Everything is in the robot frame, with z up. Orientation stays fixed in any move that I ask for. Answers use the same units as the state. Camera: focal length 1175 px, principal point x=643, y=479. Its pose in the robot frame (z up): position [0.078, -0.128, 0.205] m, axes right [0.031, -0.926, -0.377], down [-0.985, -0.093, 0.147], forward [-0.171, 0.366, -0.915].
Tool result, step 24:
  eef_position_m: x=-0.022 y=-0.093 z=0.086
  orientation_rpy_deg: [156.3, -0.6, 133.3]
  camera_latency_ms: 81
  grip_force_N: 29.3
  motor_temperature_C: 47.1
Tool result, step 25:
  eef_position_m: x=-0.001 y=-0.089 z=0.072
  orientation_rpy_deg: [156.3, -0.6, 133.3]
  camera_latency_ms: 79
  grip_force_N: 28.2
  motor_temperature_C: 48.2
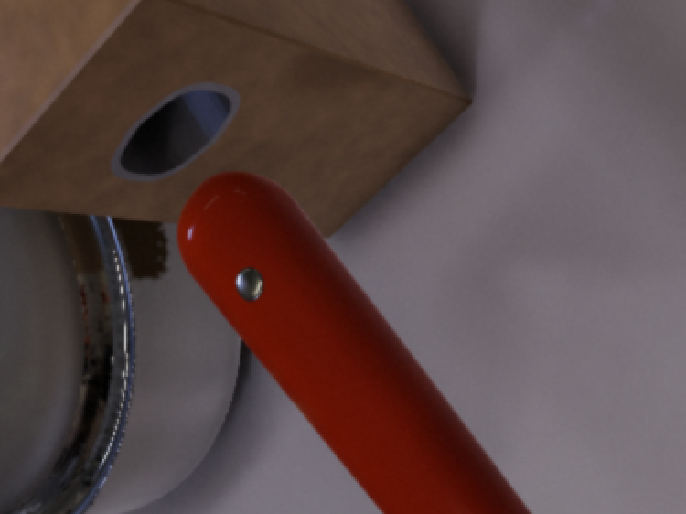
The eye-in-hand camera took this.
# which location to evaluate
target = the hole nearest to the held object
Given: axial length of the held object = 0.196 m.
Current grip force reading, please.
28.2 N
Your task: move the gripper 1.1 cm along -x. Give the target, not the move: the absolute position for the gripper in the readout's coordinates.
x=-0.012 y=-0.089 z=0.072
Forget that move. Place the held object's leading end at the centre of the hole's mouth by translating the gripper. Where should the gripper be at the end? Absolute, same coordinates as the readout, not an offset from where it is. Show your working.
Now at x=-0.001 y=-0.089 z=0.072
Move by x=0.009 y=0.012 z=-0.007
x: -0.001 + 0.009 = 0.008
y: -0.089 + 0.012 = -0.077
z: 0.072 - 0.007 = 0.065
Final answer: x=0.008 y=-0.077 z=0.065
